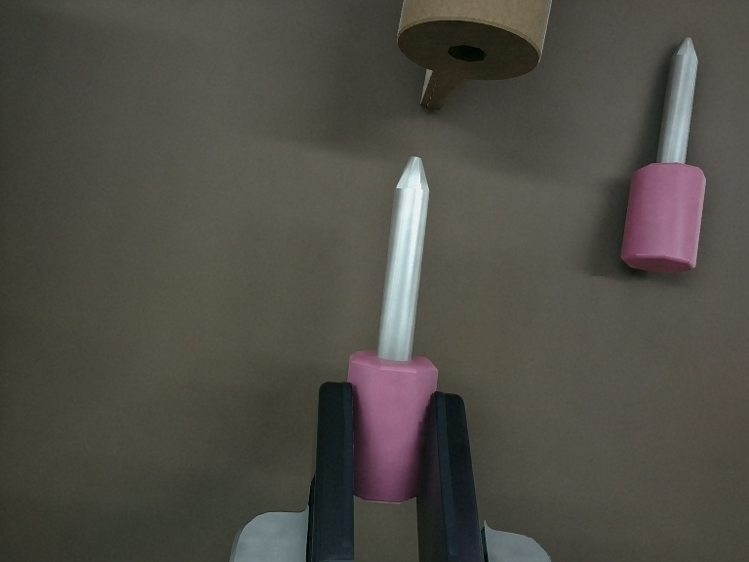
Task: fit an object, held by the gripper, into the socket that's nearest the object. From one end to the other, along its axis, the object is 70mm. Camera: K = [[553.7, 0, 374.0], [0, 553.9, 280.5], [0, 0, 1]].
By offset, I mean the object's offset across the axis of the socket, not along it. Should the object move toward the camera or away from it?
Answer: away
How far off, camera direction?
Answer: 3 mm too close to the camera.
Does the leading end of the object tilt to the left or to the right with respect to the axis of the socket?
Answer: Left
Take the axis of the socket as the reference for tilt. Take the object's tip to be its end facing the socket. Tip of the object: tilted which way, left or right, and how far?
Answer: 4° to the left
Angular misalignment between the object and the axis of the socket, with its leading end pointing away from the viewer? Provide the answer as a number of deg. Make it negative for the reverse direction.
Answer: -1
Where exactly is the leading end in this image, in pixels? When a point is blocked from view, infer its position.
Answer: (415, 157)
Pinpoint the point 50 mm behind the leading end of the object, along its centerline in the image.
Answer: (389, 393)
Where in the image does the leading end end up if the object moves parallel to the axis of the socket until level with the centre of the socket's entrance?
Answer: (436, 43)
